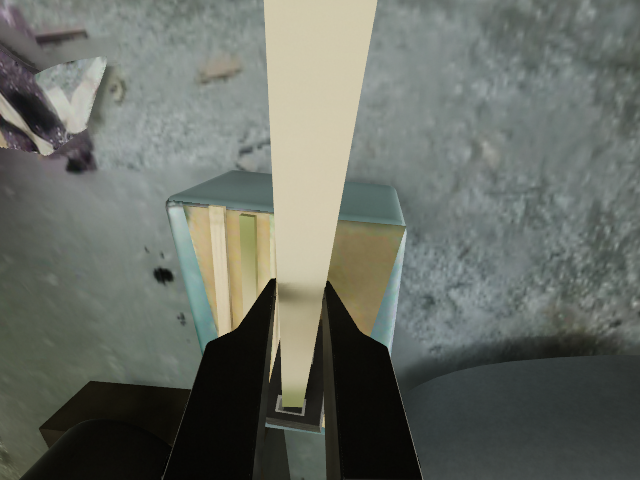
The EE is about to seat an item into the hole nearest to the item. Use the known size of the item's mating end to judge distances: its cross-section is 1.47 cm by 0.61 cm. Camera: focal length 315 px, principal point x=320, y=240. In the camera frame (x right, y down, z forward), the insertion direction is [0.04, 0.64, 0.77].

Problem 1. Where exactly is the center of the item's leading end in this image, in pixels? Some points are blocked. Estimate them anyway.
x=292, y=402
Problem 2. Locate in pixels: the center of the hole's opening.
x=290, y=405
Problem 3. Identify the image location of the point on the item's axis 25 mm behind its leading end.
x=293, y=393
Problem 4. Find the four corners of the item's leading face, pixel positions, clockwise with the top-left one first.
x=282, y=397, x=302, y=398, x=302, y=407, x=282, y=406
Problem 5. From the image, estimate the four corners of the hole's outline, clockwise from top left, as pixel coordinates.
x=280, y=396, x=303, y=400, x=301, y=414, x=277, y=410
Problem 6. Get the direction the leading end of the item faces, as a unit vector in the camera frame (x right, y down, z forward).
[-0.09, 0.63, 0.77]
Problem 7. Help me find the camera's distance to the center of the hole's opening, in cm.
26.4 cm
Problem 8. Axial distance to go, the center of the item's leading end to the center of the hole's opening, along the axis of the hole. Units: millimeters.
Hard to tell from nearly end-on: about 0 to 12 mm. A look from the side would settle it.
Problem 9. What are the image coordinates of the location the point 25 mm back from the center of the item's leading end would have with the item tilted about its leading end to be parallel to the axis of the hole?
x=288, y=393
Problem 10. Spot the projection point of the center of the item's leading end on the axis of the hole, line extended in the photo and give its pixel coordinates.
x=289, y=402
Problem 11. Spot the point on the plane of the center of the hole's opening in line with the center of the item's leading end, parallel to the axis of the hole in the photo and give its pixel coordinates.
x=293, y=404
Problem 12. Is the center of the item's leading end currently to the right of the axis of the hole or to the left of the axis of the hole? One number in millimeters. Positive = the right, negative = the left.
+2
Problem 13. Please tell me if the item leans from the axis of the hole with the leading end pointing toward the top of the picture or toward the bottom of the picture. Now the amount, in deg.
0.5° up
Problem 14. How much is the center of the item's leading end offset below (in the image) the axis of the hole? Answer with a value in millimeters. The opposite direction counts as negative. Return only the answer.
0
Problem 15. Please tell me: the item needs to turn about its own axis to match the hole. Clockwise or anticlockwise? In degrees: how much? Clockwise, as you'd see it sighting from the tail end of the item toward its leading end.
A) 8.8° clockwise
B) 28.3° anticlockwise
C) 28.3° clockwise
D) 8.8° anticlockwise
A
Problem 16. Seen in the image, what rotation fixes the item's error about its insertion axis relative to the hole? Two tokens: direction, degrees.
clockwise 8.8
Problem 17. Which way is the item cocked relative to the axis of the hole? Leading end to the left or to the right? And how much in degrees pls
6.9° left
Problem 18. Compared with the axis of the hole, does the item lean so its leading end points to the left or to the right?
Left
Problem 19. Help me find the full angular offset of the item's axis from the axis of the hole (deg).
6.9
